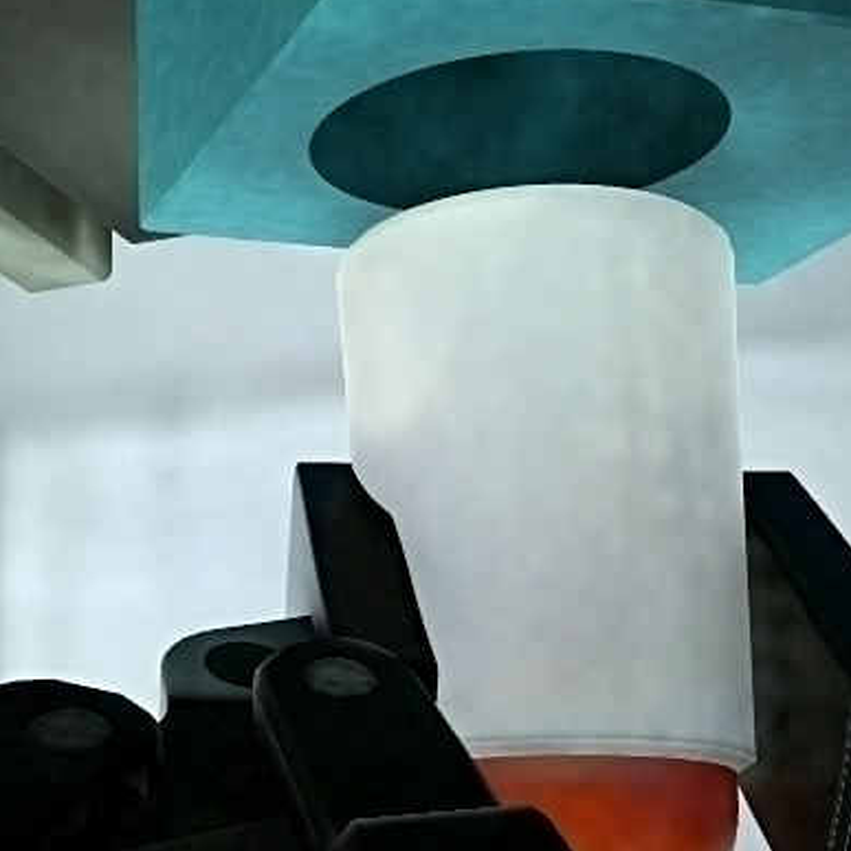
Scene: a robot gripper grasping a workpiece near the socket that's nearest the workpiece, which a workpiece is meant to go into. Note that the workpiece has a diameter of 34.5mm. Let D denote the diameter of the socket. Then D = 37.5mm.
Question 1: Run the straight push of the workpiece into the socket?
No. Tilt the workpiece's back end 2° further from the camera, pivoting on its leading end. Then slide it straight in.
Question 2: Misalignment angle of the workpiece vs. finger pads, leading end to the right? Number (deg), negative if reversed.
0
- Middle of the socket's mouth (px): (515, 140)
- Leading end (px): (530, 255)
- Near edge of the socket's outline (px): (508, 52)
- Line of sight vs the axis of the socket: 67°
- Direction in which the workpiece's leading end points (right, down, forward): [0.02, -0.94, 0.33]
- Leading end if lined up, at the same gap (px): (524, 253)
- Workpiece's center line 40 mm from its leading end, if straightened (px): (565, 707)
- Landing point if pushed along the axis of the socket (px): (521, 143)
